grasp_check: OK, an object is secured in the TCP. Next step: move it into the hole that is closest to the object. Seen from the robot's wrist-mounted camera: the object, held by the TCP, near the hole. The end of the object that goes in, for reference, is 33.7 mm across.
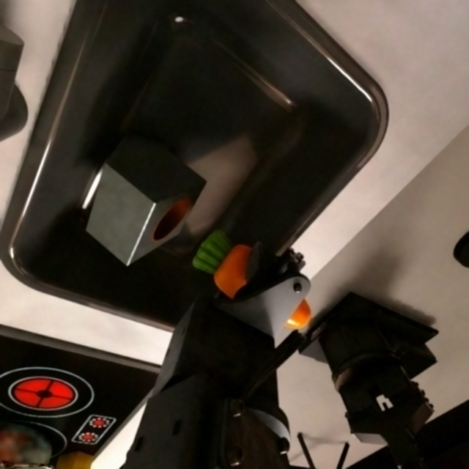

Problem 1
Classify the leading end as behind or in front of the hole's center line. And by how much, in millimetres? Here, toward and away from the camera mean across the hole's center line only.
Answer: Can't tell exactly from this view: somewhere between 2 mm behind and 13 mm behind. A closer look or another angle would help.
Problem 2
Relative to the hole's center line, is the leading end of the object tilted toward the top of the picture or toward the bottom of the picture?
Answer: Down
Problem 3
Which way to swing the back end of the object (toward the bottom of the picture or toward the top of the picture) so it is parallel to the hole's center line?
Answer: Down
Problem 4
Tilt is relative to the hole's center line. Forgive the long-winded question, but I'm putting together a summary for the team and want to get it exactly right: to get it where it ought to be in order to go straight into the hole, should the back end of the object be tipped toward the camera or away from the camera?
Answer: Toward
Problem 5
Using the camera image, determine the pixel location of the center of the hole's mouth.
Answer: (172, 219)
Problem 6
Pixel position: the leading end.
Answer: (201, 243)
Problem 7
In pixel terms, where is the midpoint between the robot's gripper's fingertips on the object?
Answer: (248, 274)
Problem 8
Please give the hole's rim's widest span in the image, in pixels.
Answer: 52
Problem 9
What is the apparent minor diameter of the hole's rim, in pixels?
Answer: 16
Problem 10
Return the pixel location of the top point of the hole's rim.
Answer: (189, 200)
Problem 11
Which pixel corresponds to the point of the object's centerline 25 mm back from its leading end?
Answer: (230, 264)
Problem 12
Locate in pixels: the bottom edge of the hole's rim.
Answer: (155, 239)
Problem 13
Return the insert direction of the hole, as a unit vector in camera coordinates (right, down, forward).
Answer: [-0.77, -0.62, 0.11]
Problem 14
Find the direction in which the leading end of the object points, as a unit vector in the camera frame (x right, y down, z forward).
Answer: [-0.81, -0.59, 0.05]
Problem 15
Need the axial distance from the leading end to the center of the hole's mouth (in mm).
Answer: 26
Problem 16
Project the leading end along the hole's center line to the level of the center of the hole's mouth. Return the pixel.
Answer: (174, 220)
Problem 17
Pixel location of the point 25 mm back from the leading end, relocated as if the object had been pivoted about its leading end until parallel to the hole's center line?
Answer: (229, 265)
